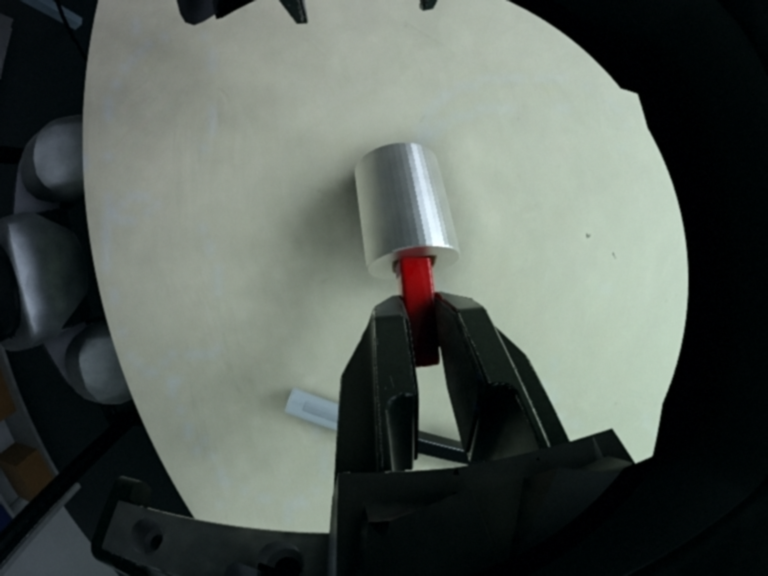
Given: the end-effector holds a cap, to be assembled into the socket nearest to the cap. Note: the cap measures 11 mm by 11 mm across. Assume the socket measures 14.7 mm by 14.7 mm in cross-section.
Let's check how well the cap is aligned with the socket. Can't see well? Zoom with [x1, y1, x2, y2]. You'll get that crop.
[320, 190, 490, 360]
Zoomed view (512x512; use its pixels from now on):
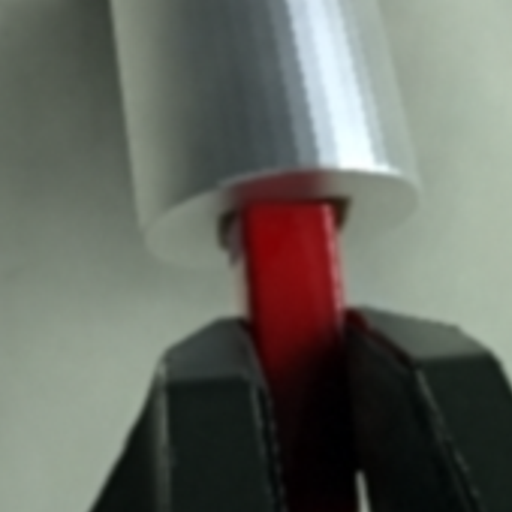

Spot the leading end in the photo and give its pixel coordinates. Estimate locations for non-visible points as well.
[278, 220]

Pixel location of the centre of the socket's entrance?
[283, 224]

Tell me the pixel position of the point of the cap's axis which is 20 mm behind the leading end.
[296, 394]

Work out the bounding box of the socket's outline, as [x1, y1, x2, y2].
[221, 194, 350, 252]

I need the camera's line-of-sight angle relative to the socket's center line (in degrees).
71

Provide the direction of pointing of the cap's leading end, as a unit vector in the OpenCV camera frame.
[-0.07, -0.96, 0.27]

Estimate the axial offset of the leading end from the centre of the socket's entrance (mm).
1.0

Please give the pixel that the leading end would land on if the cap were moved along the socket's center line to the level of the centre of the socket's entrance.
[277, 211]

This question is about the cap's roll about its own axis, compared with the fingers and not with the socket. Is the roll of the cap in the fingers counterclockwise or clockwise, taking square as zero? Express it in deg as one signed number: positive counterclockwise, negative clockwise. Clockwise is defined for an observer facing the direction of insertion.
-8

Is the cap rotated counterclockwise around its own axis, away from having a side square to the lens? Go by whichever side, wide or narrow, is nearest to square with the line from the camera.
No

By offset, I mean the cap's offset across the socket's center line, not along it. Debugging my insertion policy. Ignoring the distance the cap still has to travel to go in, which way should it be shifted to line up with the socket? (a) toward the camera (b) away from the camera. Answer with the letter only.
b

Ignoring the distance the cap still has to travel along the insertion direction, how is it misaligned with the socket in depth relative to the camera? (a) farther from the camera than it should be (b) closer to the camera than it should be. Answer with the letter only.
b

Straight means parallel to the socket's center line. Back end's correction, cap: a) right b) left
a

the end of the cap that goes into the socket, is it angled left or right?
right

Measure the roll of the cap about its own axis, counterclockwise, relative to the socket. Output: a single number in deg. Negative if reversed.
-10
